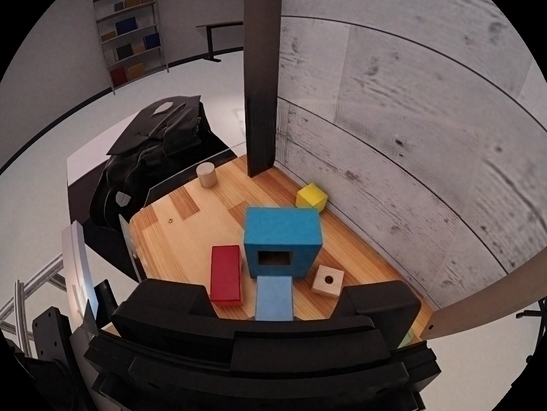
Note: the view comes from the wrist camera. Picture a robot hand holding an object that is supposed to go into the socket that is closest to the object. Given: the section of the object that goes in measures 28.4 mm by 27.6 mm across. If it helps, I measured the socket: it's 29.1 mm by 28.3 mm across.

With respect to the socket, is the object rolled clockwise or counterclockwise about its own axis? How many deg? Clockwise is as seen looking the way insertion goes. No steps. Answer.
1.0° counterclockwise
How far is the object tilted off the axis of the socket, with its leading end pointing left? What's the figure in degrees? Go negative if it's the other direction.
-0.4
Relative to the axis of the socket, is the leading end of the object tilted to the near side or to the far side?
far side
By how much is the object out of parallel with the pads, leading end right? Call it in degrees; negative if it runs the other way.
+0.1
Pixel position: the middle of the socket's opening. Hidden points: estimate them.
(274, 258)
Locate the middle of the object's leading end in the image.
(274, 283)
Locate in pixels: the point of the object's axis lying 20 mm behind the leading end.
(274, 305)
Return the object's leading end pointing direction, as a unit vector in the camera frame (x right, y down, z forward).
[0.01, -0.63, 0.77]
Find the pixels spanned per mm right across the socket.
1.2
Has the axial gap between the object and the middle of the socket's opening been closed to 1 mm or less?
no
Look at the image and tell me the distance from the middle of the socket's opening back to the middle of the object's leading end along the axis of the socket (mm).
20.4
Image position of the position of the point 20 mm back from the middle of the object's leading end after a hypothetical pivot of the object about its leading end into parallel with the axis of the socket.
(274, 306)
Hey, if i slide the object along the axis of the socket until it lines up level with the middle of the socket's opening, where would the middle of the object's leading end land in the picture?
(274, 261)
